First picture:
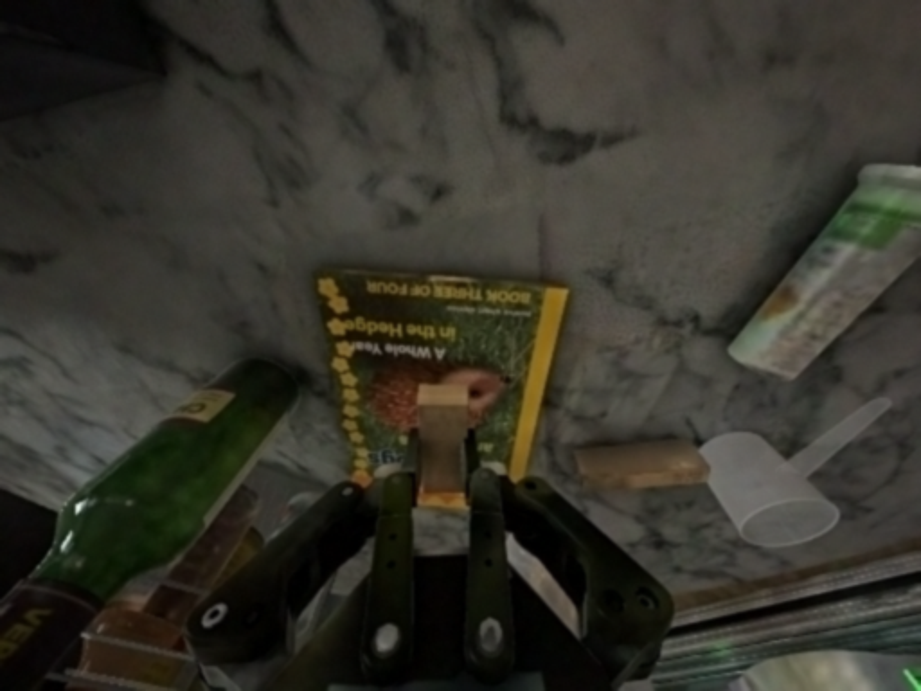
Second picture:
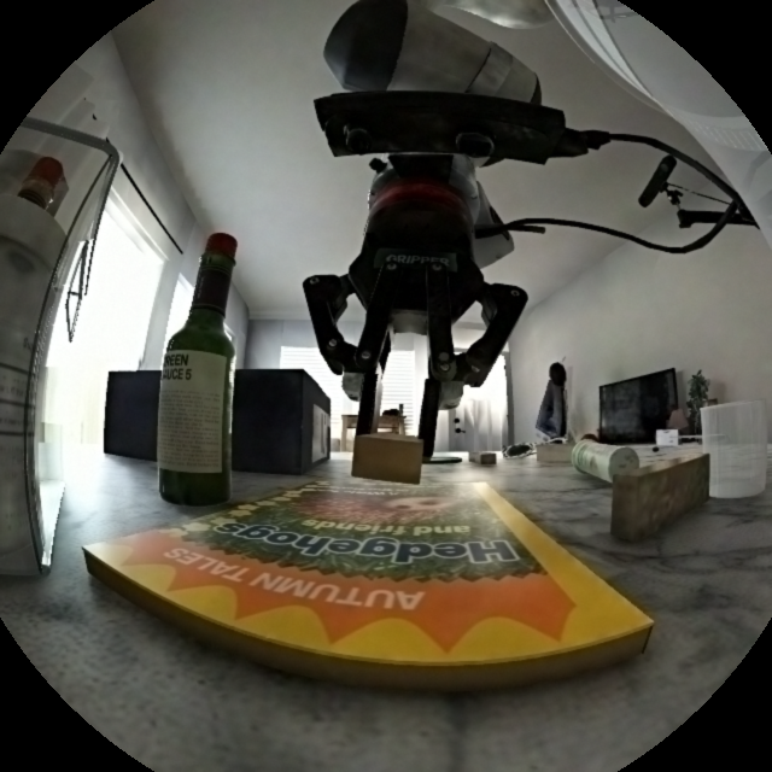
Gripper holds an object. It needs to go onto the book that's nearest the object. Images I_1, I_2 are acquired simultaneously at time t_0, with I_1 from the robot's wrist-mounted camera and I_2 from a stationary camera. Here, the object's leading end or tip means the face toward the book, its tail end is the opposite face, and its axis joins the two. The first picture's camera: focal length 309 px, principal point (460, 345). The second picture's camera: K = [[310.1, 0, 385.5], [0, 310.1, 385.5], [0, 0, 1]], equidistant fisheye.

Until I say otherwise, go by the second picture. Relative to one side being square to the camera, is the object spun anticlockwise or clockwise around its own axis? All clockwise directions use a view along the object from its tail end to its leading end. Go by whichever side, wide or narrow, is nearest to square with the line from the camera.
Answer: Clockwise
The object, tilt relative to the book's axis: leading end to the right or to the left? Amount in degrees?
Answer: Left, 6°
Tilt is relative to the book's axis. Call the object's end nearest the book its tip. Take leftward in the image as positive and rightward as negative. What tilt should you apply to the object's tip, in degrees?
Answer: -6°
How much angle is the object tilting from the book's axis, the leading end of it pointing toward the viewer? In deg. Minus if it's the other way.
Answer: -2
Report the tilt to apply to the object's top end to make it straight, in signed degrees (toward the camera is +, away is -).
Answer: -2°
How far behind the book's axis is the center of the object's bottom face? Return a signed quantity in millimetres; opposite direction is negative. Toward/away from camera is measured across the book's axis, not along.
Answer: 10
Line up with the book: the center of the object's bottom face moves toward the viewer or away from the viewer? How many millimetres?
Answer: Toward, 10 mm
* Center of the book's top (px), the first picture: (437, 420)
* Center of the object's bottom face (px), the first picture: (443, 432)
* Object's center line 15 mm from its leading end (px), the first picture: (443, 453)
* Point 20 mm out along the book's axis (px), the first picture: (433, 444)
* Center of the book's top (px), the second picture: (377, 514)
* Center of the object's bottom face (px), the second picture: (394, 468)
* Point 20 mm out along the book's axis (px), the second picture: (377, 471)
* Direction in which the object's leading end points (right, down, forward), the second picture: [-0.10, 0.99, -0.12]
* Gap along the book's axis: 20 mm
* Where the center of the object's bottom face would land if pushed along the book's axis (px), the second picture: (394, 509)
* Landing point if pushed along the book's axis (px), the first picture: (447, 408)
